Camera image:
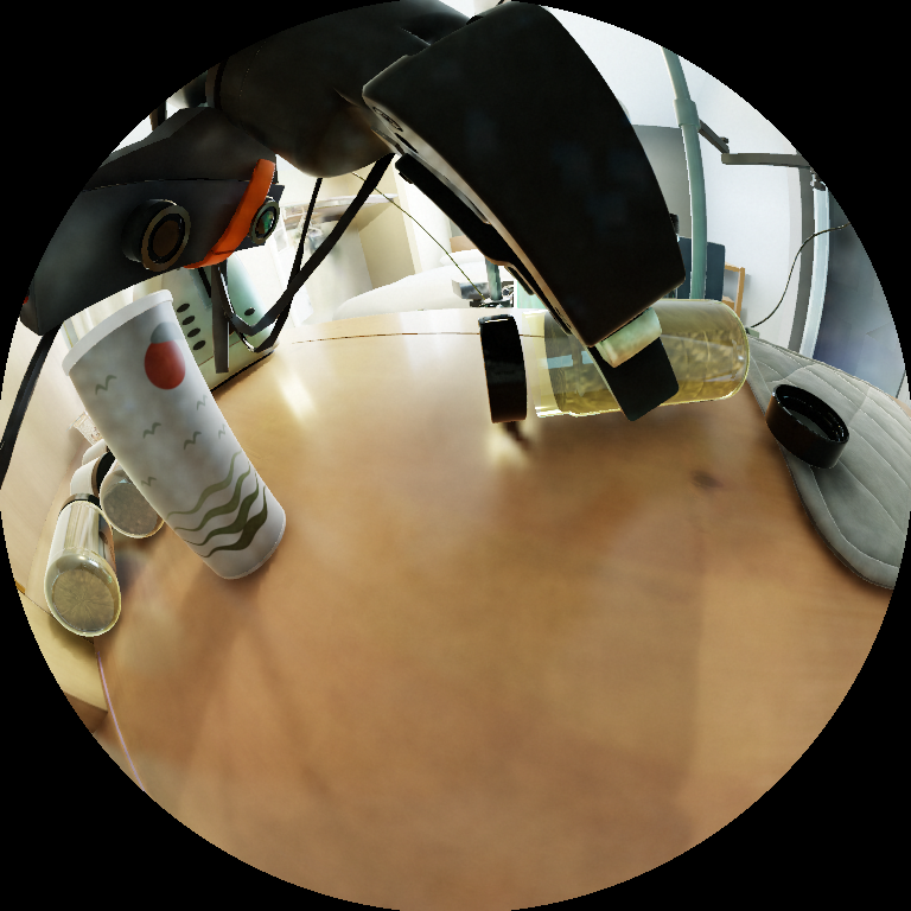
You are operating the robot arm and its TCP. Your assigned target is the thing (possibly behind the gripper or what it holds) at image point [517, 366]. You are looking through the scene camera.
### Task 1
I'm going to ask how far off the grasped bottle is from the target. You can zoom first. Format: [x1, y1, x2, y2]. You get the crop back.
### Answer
[450, 210, 750, 510]
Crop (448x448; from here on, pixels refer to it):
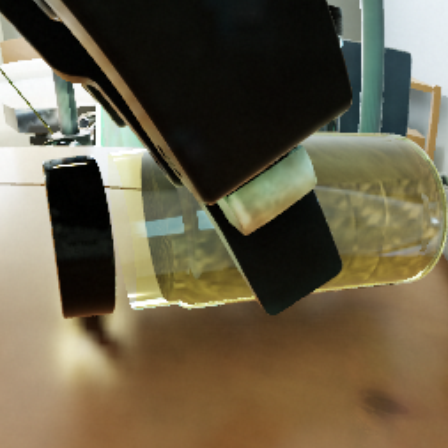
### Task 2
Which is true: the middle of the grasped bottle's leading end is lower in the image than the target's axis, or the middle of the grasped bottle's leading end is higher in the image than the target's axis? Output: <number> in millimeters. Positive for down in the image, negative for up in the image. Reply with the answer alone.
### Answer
0
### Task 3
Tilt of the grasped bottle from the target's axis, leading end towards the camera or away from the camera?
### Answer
Away
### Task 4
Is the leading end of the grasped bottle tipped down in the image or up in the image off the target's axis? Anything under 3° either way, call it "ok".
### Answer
ok
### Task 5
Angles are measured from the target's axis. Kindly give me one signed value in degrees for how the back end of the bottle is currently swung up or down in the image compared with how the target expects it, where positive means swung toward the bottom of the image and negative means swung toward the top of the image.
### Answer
-2°
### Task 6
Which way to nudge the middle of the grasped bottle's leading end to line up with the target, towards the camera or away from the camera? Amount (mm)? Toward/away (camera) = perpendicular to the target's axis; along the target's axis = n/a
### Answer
Unclear from this view: probably between 1 mm towards and 18 mm away. I'd look again from closer, or from another side.
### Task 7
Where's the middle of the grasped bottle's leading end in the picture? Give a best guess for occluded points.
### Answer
[121, 231]
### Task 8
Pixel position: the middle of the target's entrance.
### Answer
[102, 233]
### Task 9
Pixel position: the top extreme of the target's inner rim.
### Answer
[91, 159]
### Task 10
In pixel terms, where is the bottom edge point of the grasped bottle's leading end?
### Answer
[132, 308]
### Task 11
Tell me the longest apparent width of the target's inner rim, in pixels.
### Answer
151 px
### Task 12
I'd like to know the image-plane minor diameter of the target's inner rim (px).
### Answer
17 px
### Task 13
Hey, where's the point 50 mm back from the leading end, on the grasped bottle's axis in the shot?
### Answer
[301, 212]
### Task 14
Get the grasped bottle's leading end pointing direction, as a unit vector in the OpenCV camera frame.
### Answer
[-0.97, 0.13, 0.18]
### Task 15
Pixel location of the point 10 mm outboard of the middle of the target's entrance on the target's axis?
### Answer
[137, 230]
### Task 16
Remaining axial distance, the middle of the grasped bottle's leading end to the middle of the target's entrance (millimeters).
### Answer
4 mm
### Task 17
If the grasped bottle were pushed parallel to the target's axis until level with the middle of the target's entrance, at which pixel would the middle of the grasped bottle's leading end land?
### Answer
[106, 232]
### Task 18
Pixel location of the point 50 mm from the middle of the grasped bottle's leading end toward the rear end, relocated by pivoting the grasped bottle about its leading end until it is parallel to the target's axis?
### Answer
[297, 219]
